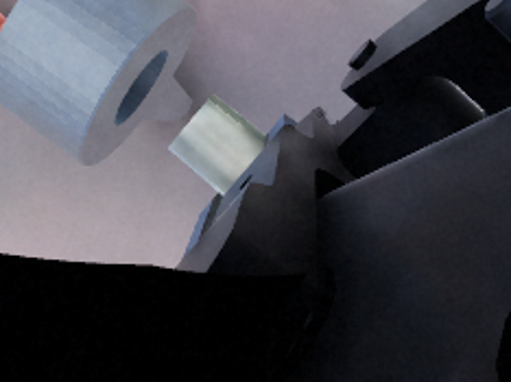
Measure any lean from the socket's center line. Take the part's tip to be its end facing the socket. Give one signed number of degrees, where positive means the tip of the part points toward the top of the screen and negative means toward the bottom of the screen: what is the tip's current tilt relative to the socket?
5
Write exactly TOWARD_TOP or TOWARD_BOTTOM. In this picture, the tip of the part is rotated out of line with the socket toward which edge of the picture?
TOWARD_TOP
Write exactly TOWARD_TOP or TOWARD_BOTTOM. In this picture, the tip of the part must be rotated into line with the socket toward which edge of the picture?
TOWARD_BOTTOM
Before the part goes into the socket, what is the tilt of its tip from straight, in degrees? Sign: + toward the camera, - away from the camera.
+8°
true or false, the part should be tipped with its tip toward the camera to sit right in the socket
false
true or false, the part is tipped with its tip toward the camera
true
